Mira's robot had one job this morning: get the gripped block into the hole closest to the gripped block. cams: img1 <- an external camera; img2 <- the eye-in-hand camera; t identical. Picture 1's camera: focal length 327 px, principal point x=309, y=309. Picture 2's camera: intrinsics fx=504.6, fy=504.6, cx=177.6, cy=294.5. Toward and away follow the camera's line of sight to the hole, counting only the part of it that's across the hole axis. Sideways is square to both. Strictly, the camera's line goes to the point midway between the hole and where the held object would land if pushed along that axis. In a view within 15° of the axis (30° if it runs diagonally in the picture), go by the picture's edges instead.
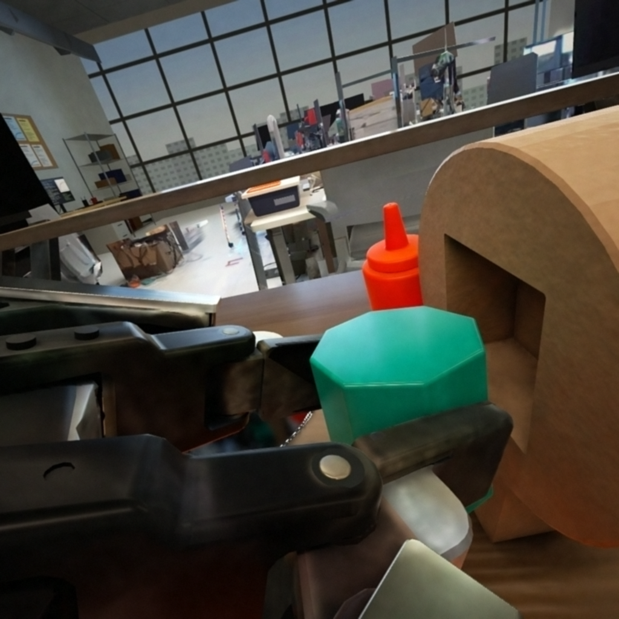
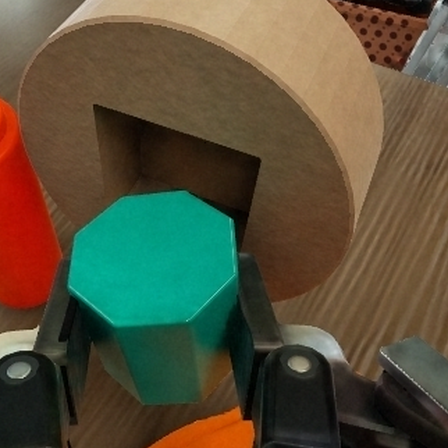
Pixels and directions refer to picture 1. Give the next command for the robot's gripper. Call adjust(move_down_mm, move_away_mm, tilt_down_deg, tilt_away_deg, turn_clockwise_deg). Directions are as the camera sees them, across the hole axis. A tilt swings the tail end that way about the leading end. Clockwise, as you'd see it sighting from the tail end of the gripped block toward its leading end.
adjust(-9.1, -6.7, -14, 23, 8)
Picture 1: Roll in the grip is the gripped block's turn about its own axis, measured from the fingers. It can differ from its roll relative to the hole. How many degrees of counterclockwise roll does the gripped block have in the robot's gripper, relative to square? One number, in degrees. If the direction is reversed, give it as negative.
7
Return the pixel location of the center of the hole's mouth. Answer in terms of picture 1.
x=481, y=334
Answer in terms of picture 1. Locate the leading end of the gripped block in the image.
x=454, y=375
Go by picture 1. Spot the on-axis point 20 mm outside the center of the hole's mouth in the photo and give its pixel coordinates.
x=406, y=351
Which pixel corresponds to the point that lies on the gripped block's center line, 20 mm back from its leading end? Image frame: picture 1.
x=400, y=409
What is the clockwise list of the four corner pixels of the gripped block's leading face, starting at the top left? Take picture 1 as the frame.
x=421, y=303, x=480, y=318, x=487, y=449, x=434, y=417
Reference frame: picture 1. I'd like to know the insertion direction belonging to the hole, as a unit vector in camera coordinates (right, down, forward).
[0.97, -0.24, -0.05]
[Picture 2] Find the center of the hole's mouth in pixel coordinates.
x=172, y=197
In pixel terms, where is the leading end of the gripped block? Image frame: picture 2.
x=163, y=246
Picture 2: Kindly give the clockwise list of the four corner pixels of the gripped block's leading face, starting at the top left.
x=115, y=196, x=190, y=188, x=201, y=286, x=141, y=291
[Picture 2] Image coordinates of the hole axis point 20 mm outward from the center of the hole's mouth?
x=138, y=252
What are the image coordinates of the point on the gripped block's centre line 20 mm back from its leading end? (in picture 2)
x=165, y=306
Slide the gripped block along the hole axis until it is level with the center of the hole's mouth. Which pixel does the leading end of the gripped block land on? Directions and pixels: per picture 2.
x=175, y=225
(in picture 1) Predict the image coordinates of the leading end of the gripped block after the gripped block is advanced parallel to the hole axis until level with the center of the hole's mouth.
x=482, y=369
